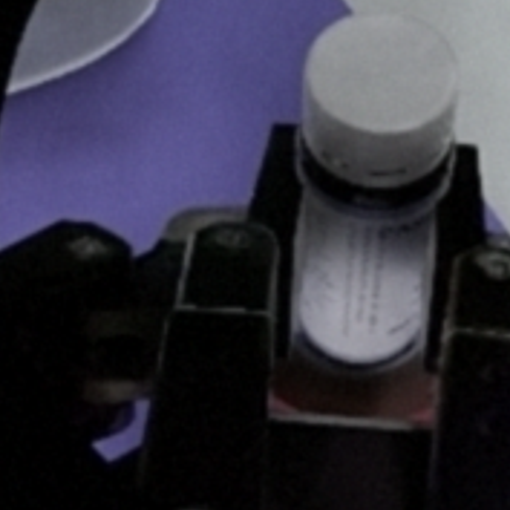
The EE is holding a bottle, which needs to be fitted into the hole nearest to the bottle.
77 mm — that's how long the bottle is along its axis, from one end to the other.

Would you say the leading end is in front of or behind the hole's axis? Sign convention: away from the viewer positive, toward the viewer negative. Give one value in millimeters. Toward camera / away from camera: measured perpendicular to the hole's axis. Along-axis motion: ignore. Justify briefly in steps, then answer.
Leading end at [360, 314], hole at [360, 306]
Gap along the axis ≈ 2.5 mm
Pushed straight in, it lands at [359, 320]
Its miss has a component of 14.8 px toward the viewer
Scale that way ≈ 4.47 px/mm
Offset = 14.8 / 4.47 = 3.3 mm
=> -3.3
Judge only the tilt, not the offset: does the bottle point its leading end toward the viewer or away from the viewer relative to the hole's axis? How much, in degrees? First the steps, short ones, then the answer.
Leading end at [360, 314]
50 mm back along its center line: [373, 174]
If it were straight, that would be at [374, 154]
The difference has a component of 19.2 px toward the viewer
At about 5.15 px/mm, that's 19.2 / 5.15 = 3.7 mm
Its back end leans asin(3.7 / 50) = 4° that way, so its leading end points away from the viewer
=> Away, 4°
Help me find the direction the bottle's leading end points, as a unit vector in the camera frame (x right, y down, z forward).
[-0.07, 0.63, 0.77]
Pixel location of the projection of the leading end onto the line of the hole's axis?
[361, 299]
